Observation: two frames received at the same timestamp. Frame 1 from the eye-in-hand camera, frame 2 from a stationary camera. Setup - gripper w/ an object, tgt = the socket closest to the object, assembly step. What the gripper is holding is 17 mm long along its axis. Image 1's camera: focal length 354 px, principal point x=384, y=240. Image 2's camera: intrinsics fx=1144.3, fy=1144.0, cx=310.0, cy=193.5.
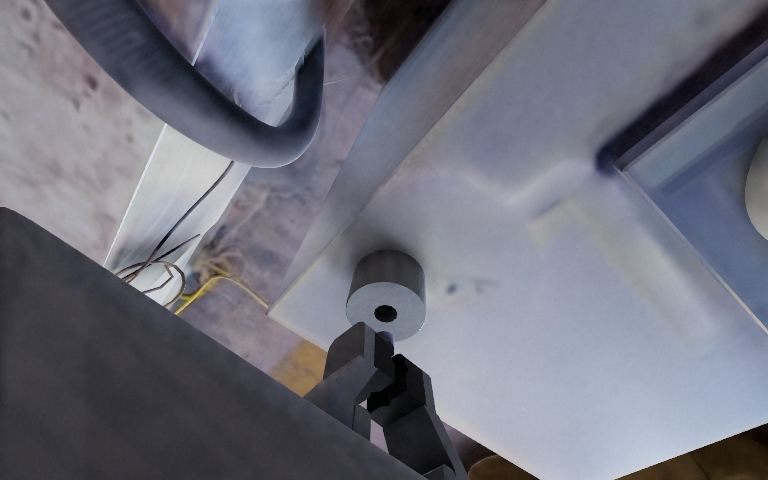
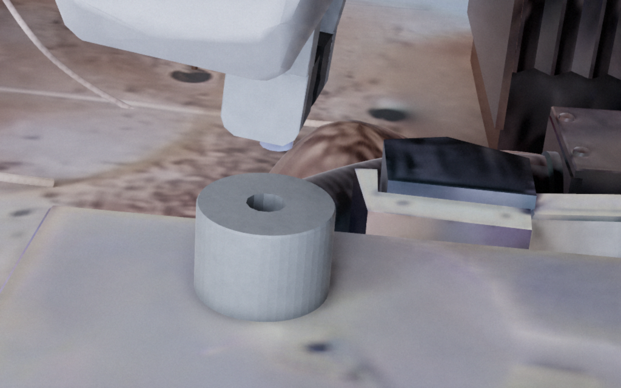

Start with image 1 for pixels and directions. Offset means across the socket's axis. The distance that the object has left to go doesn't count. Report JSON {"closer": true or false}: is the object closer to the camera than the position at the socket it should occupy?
{"closer": true}
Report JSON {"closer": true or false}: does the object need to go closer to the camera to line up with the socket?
{"closer": false}
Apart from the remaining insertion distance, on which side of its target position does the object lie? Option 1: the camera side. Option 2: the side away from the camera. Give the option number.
1
